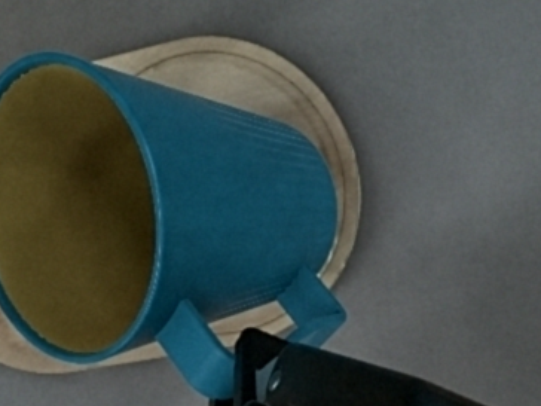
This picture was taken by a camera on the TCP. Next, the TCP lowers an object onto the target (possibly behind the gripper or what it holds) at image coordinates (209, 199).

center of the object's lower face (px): (265, 212)
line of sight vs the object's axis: 36 degrees
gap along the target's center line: 26.0 mm
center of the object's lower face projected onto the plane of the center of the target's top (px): (277, 213)

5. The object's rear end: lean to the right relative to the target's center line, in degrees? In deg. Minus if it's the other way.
-24

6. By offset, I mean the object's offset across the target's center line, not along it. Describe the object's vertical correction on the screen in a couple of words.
Move it up

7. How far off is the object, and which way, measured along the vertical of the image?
5.8 mm toward the bottom

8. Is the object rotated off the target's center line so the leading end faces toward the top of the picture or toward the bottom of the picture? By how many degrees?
1 degree up

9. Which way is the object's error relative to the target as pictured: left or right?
Right

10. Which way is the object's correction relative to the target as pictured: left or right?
Left
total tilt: 24 degrees
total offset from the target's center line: 31.1 mm
